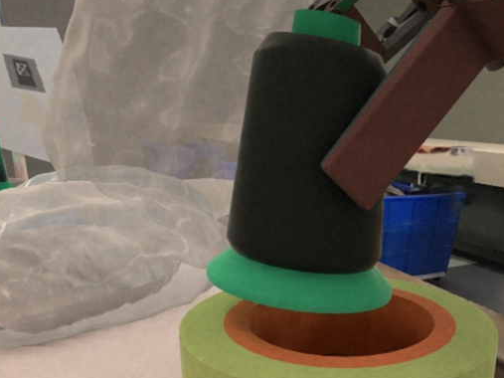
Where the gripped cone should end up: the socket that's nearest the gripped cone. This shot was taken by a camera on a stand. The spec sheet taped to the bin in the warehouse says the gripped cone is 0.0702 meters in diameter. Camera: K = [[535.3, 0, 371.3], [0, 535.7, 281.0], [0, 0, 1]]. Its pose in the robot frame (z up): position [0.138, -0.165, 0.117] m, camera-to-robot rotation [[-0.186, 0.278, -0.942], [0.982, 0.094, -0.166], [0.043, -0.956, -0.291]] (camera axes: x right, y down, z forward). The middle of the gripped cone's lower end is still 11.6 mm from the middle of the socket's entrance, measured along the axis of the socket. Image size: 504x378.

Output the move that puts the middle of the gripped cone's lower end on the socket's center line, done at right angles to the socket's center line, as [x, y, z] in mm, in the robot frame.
[2.4, 16.6, 0.0]
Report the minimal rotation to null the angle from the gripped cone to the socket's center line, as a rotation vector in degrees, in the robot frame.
[7, 3, 0]
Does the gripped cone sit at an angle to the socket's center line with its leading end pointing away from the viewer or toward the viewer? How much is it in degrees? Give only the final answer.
Toward, 1 degree
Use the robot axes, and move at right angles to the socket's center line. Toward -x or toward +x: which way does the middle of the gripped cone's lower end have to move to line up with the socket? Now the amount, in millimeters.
+x, 2 mm
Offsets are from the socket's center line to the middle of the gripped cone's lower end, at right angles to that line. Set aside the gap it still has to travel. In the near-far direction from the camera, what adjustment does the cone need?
Move it nearer the camera.
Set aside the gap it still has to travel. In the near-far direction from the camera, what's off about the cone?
It's too far from the camera.
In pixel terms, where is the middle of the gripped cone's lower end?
[301, 281]
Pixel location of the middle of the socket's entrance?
[341, 316]
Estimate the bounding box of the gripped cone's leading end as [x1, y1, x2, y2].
[206, 257, 391, 313]
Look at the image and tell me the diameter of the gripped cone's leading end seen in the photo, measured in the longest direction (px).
186 px
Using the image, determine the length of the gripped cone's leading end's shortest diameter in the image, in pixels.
51 px
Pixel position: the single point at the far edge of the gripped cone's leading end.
[304, 259]
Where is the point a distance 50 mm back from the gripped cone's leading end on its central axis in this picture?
[320, 147]
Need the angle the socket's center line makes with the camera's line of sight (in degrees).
69 degrees
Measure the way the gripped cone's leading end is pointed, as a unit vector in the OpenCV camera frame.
[-0.16, 0.95, 0.25]
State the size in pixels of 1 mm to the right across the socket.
2.7
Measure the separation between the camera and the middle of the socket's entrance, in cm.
20.3 cm
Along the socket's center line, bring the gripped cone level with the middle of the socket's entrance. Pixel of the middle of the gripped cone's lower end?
[301, 309]
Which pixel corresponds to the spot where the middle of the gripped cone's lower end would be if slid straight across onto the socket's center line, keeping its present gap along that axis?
[342, 287]
